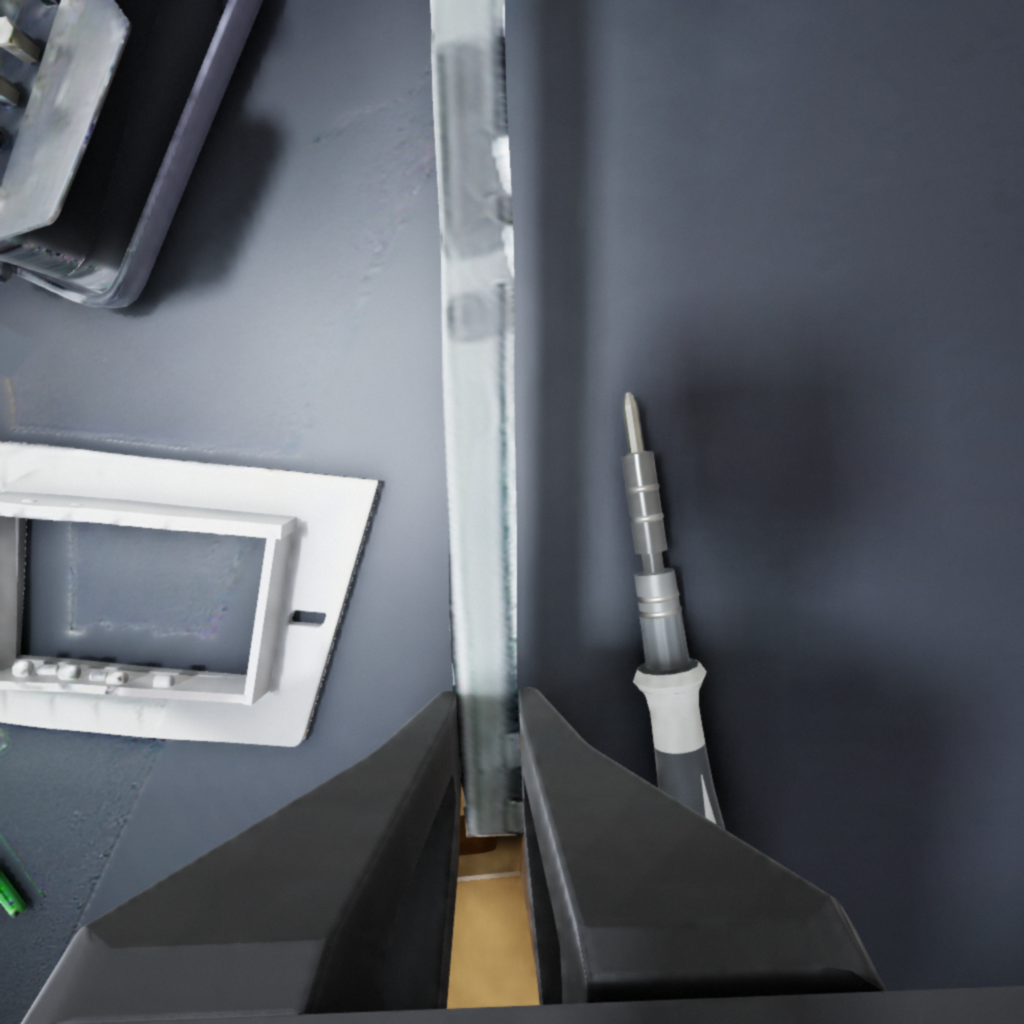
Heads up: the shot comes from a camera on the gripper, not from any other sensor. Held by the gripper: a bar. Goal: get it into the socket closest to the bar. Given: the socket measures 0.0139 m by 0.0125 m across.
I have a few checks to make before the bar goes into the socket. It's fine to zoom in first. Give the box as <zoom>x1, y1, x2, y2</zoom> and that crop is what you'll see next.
<zoom>340, 580, 650, 890</zoom>
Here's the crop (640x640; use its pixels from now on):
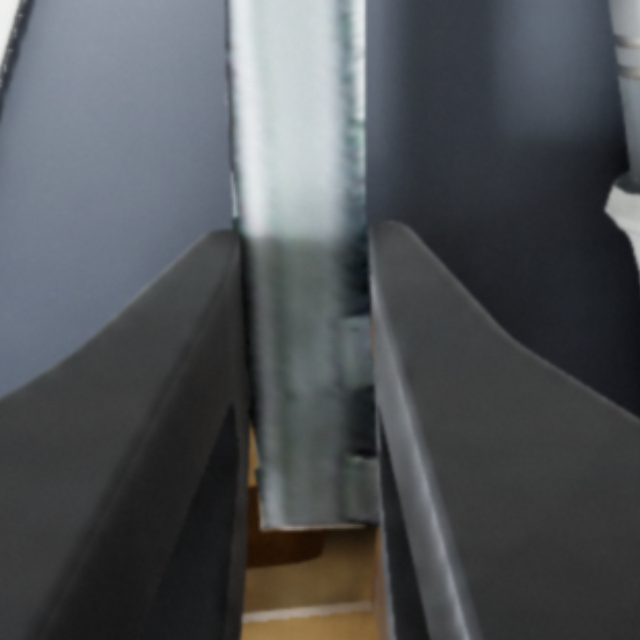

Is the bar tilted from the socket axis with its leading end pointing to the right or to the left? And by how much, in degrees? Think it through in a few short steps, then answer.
Leading end at (319, 494)
30 mm back along its center line: (306, 163)
If it were straight, that would be at (267, 159)
The difference has a component of 36.4 px to the right
At about 11.87 px/mm, that's 36.4 / 11.87 = 3.1 mm
Its back end leans asin(3.1 / 30) = 6° that way, so its leading end points to the left
=> 6 degrees left

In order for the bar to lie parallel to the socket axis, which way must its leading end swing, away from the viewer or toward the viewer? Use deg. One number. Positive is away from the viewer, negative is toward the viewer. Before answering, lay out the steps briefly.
If it were straight, the bar would be seen about 63° from end-on
It's seen about 58° from end-on
Its back end leans 63 - 58 = 5° toward the viewer, so its leading end points away from the viewer
=> -5

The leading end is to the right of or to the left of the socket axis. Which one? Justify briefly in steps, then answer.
Leading end at (319, 494), socket at (257, 524)
Gap along the axis ≈ 1.8 mm
Pushed straight in, it lands at (322, 514)
Its miss has a component of 66.1 px to the right
Scale that way ≈ 11.6 px/mm
Offset = 66.1 / 11.6 = 5.7 mm
=> right

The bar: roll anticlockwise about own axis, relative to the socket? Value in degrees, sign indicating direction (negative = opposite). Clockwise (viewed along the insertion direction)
6

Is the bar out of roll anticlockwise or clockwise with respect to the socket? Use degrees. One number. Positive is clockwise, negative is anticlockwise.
-6

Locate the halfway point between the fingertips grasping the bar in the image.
(309, 290)
